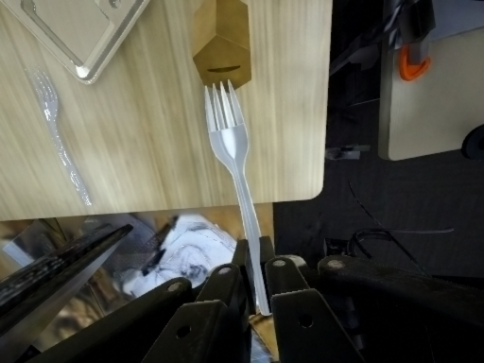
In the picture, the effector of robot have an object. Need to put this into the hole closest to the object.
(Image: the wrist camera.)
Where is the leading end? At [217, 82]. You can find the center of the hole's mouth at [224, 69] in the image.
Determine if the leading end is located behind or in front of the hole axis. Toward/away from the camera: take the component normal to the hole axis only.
behind

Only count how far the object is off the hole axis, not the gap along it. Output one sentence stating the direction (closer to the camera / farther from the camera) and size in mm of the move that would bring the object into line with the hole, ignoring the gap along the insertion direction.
Move it 6.2 mm closer to the camera.
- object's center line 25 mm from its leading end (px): [224, 114]
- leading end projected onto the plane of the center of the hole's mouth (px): [217, 77]

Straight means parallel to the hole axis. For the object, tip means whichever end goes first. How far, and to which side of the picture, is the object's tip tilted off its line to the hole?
12° to the left

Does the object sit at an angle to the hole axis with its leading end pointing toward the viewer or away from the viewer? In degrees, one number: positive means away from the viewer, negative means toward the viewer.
-6

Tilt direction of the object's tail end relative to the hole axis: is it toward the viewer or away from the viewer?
away

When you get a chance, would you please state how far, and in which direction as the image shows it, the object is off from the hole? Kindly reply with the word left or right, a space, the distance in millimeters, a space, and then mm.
left 5.0 mm

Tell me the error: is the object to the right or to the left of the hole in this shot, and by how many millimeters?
To the left, 5.0 millimeters
